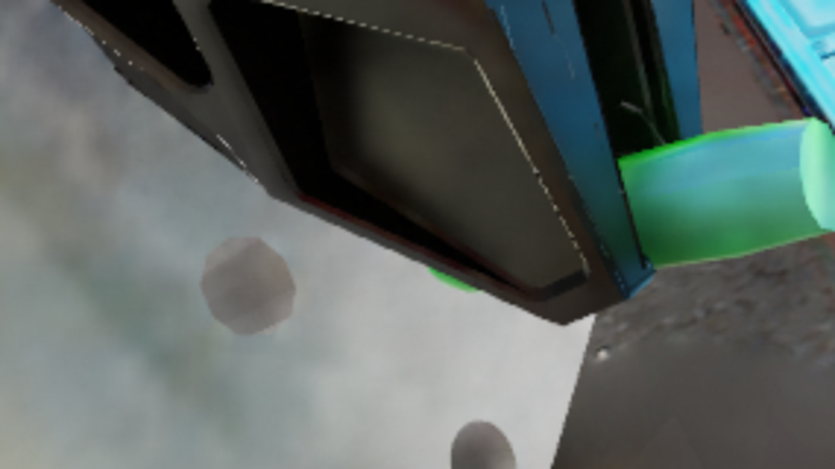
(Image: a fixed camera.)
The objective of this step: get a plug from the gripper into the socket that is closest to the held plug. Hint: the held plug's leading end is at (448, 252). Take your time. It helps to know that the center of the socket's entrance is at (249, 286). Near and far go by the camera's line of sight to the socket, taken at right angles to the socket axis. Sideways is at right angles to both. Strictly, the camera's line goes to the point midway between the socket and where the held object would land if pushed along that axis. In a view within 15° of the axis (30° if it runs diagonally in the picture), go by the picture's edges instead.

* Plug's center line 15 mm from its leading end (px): (628, 217)
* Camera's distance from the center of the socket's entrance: 8.3 cm
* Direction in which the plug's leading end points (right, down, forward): [-0.69, 0.08, 0.72]
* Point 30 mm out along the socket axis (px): (476, 157)
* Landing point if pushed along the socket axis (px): (282, 330)
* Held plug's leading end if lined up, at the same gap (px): (409, 195)
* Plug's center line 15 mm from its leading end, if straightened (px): (613, 175)
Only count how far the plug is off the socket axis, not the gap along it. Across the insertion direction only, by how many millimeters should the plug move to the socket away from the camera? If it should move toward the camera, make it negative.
-1 mm
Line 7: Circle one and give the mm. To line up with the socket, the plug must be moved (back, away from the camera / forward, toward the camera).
Forward, toward the camera, 1 mm
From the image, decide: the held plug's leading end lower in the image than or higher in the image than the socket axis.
Lower
